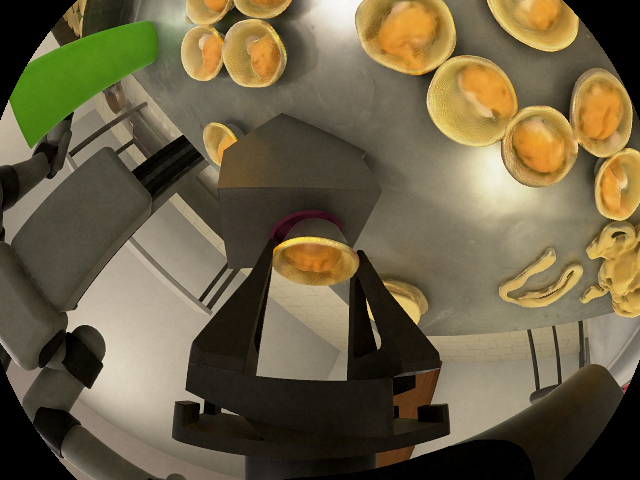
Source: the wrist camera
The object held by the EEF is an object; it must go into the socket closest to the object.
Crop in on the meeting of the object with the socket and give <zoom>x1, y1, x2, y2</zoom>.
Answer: <zoom>210, 130, 360, 280</zoom>
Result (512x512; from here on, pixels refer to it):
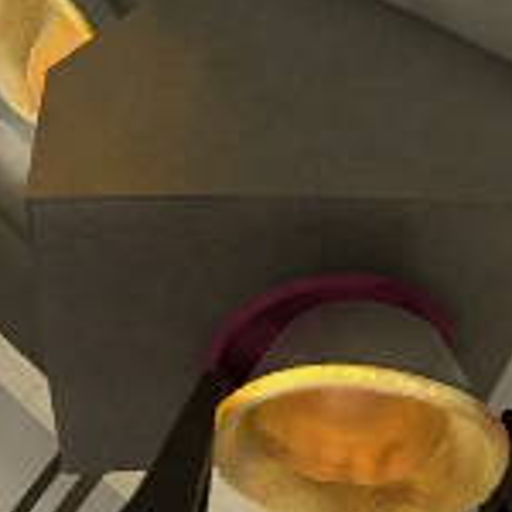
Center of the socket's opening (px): (326, 366)
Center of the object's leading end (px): (358, 353)
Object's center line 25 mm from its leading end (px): (355, 472)
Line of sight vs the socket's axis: 53 degrees
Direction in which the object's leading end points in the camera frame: [0.01, -0.81, 0.59]
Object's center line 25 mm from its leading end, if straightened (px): (390, 469)
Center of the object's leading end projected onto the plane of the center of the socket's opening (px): (352, 330)
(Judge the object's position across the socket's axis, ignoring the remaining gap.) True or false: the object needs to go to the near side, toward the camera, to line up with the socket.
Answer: False
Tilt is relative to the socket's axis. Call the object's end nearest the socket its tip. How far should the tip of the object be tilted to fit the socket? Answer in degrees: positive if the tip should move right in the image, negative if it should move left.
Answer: -13°
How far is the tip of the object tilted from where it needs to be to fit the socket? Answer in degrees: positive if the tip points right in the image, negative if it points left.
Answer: +13°
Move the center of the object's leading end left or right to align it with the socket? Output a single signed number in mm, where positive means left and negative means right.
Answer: +7
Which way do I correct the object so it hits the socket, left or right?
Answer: left
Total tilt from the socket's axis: 13 degrees
